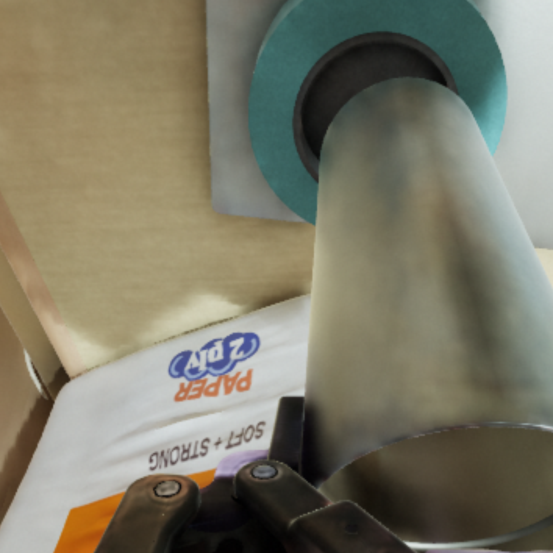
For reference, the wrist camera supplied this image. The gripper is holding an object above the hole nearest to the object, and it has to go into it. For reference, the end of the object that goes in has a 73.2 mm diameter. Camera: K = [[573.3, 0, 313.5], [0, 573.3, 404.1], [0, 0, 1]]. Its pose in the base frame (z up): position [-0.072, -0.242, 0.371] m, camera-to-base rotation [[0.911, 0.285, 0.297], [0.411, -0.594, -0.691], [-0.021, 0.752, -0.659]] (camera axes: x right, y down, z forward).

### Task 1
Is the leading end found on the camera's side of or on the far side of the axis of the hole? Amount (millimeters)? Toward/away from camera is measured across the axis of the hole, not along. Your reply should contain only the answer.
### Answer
5.2 mm to the far side
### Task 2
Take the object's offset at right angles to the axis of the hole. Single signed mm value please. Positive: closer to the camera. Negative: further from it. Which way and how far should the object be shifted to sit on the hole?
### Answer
5.2
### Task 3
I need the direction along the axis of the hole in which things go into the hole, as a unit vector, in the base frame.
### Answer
[0.00, 0.00, -1.00]
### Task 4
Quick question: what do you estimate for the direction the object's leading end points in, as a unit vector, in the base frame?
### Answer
[0.00, -0.01, -1.00]
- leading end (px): [398, 161]
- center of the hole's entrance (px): [375, 126]
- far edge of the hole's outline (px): [385, 196]
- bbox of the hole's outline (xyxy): [299, 40, 453, 197]
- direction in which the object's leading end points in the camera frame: [0.02, -0.75, 0.66]
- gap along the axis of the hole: 29.5 mm
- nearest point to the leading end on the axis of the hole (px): [378, 154]
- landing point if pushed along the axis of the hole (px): [394, 133]
